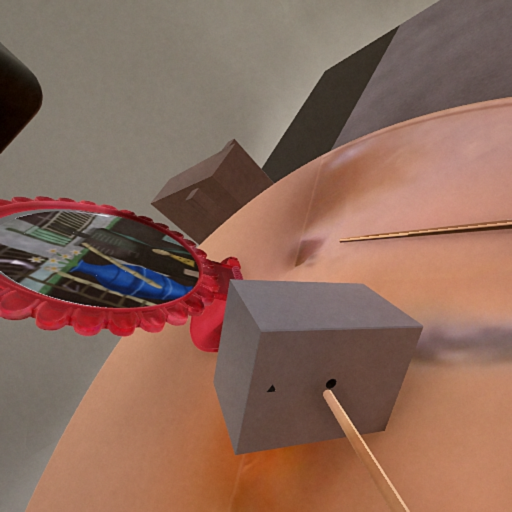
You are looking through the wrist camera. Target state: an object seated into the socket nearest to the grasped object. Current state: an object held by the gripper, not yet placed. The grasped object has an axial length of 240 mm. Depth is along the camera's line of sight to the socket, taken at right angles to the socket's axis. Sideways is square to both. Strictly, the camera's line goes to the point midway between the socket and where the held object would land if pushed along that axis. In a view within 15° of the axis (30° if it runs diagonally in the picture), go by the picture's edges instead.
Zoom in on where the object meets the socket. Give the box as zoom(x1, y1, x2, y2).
zoom(310, 340, 420, 450)
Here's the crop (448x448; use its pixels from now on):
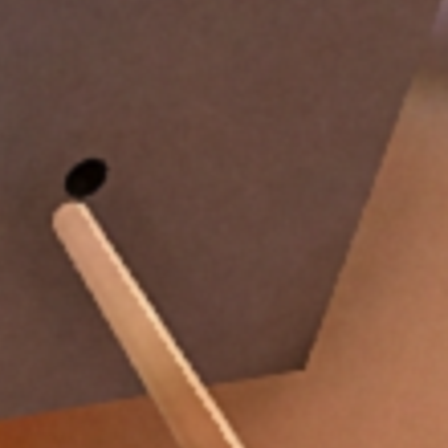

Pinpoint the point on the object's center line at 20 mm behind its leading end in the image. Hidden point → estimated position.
(158, 361)

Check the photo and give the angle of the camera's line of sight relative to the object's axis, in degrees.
40.5 deg

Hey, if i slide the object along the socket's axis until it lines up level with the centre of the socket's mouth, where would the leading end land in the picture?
(49, 189)

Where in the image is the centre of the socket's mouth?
(86, 178)

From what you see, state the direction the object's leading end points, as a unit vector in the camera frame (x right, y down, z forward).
[-0.17, -0.21, 0.96]

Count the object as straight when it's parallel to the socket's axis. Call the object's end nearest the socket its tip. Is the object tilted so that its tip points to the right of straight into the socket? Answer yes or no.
yes

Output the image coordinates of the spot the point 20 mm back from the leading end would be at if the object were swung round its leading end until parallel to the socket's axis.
(186, 382)

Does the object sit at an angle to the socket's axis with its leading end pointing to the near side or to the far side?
Far side
